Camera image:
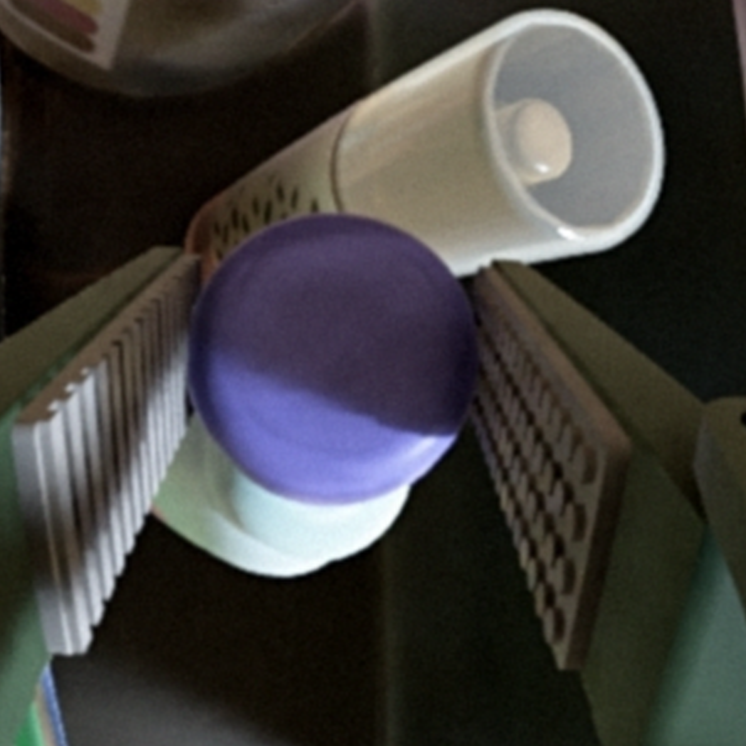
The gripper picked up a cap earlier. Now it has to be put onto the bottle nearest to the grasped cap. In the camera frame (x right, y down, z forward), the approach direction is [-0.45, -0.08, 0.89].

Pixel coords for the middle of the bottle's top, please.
[324, 459]

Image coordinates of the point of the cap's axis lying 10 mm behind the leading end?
[332, 353]

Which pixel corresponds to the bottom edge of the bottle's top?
[310, 561]

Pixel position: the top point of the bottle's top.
[338, 356]

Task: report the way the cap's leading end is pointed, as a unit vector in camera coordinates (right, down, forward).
[-0.04, 0.18, 0.98]

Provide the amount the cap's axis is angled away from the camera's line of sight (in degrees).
15°

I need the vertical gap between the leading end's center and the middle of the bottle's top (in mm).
20.6 mm

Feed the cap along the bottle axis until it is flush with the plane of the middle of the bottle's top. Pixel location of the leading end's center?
[283, 371]

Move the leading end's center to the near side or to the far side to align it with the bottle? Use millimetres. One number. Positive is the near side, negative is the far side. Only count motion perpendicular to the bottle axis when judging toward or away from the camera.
-10.4

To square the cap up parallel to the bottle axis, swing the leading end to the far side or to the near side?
near side

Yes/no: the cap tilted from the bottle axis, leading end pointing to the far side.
yes

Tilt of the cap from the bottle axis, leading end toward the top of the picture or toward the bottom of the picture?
down

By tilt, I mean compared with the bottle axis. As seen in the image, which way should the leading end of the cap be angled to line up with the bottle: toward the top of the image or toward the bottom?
top
